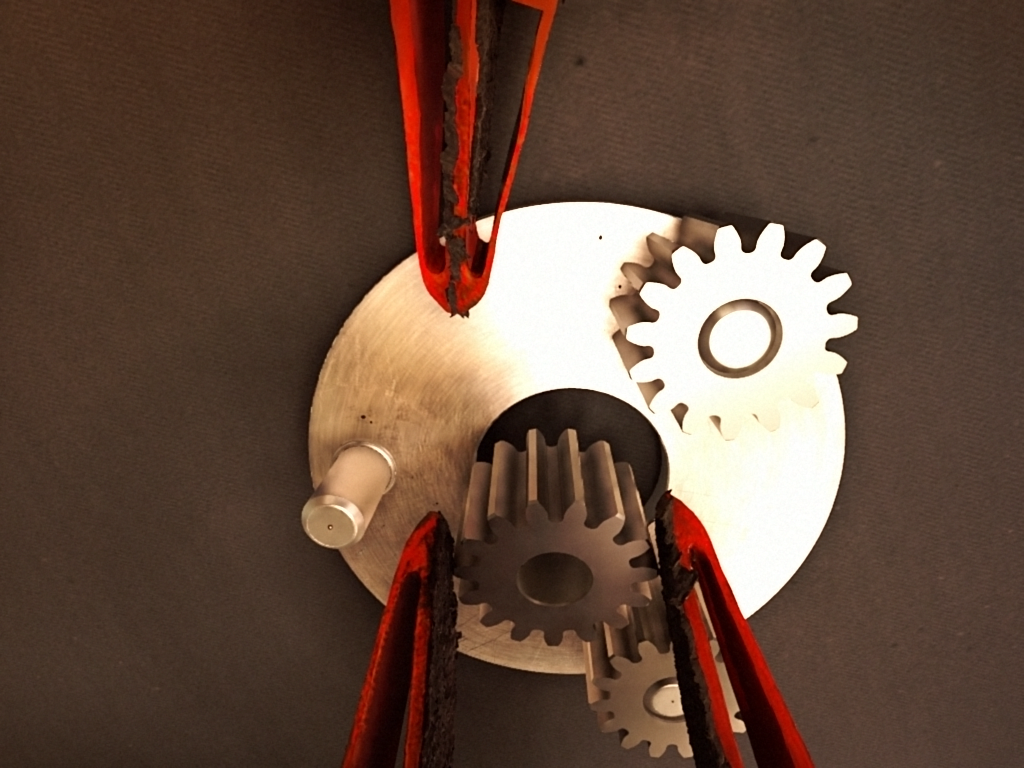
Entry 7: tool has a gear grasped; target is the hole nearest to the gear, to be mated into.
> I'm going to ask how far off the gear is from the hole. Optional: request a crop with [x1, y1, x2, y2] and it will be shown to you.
[340, 340, 720, 720]
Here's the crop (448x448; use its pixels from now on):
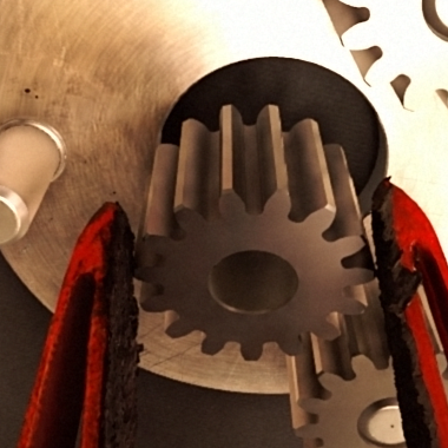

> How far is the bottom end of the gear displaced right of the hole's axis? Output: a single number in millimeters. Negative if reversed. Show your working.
Leading end at [248, 187], hole at [271, 163]
Gap along the axis ≈ 8.9 mm
Pushed straight in, it lands at [247, 165]
Its miss has a component of 23.7 px left
Scale that way ≈ 4.53 px/mm
Offset = 23.7 / 4.53 = 5.2 mm
Answer: -5.2

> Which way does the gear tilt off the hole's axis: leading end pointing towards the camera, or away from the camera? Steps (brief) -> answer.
Leading end at [248, 187]
20 mm back along its center line: [251, 260]
If it were straight, that would be at [251, 249]
The difference has a component of 11.5 px away from the camera
At about 4.54 px/mm, that's 11.5 / 4.54 = 2.5 mm
Its rear end leans asin(2.5 / 20) = 7° that way, so its leading end points towards the camera
Answer: towards

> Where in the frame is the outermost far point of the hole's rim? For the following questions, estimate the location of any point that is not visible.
[277, 257]

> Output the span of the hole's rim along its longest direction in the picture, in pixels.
230 px

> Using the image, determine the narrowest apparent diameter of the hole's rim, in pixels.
197 px

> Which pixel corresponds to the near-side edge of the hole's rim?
[263, 57]

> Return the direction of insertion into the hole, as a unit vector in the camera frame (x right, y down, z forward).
[0.04, -0.36, 0.93]

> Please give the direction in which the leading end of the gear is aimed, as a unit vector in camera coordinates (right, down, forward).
[0.03, -0.48, 0.88]
